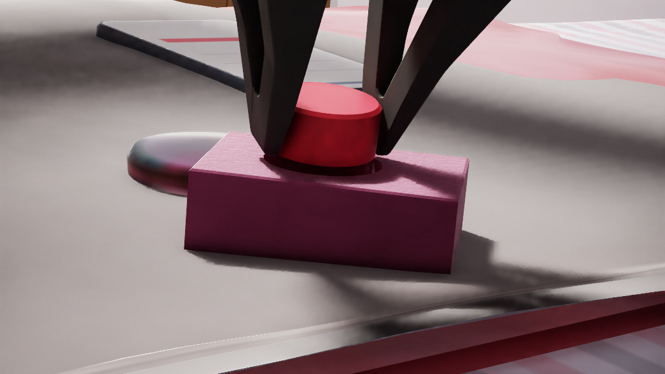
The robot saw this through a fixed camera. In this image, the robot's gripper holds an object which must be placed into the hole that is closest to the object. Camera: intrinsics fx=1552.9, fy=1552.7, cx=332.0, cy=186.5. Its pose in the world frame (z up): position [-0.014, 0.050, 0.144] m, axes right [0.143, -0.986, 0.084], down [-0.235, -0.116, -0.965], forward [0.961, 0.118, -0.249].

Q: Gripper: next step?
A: Tilt the object's top 3° left and 5° away from the camera, pivoting on its lower end. Shift the object 0.0012 m right and 0.0013 m toward the camera. Then slide it straight in.
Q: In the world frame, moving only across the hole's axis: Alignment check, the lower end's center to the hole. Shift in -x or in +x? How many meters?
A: -x, 0.0012 m
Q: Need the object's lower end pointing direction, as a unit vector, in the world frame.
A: [0.09, 0.06, -0.99]
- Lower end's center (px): x=319, y=147
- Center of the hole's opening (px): x=323, y=160
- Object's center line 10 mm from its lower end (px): x=324, y=112
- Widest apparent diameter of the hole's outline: 120 px
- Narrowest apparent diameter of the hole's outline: 28 px
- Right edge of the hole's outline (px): x=382, y=165
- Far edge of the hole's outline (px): x=324, y=147
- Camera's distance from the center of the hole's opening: 41.5 cm
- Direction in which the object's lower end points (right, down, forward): [-0.13, 0.93, 0.34]
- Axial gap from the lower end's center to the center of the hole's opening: 0.0033 m
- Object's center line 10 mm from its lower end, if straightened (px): x=322, y=111
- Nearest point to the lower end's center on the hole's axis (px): x=324, y=149
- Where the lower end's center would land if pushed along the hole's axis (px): x=318, y=159
